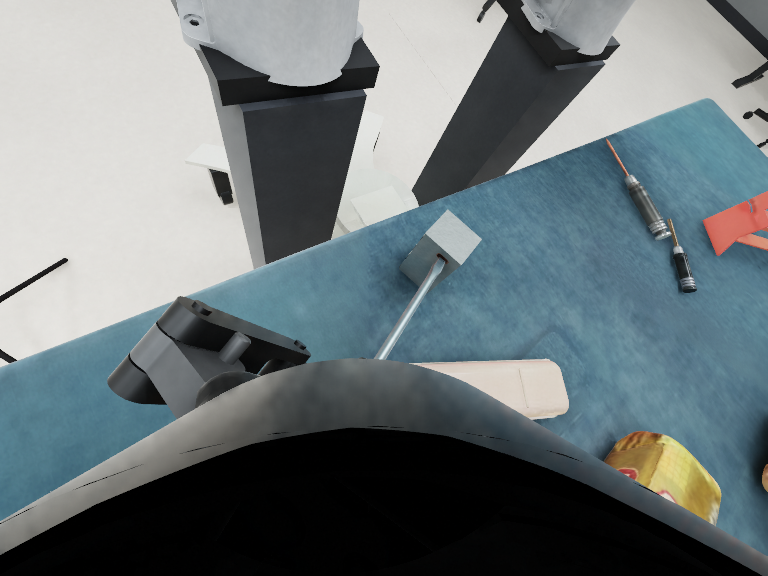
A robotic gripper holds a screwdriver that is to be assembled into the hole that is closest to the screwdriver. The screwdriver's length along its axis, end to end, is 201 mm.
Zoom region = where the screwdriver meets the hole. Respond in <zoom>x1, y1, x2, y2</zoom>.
<zoom>380, 210, 480, 310</zoom>
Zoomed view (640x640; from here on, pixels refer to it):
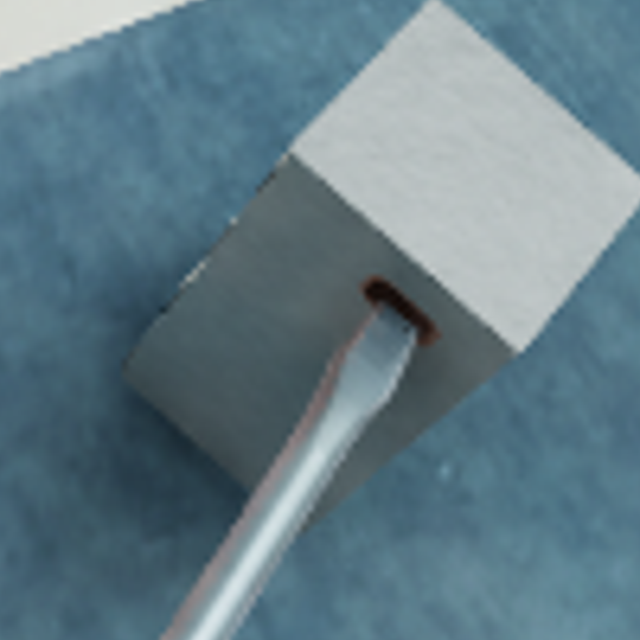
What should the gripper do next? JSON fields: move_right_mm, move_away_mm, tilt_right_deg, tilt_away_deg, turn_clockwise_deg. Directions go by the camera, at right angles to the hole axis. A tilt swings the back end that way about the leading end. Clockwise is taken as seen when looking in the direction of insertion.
{"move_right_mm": -0.4, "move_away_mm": -0.2, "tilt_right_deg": -6, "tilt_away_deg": 8, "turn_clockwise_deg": 0}
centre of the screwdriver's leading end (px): (398, 317)
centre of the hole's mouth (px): (399, 311)
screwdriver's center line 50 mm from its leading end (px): (218, 611)
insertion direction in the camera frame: [0.61, -0.66, 0.45]
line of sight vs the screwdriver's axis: 45°
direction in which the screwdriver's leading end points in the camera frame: [0.48, -0.66, 0.57]
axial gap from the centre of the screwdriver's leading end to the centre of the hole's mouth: 0.7 mm
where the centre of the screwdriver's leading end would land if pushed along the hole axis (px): (401, 313)
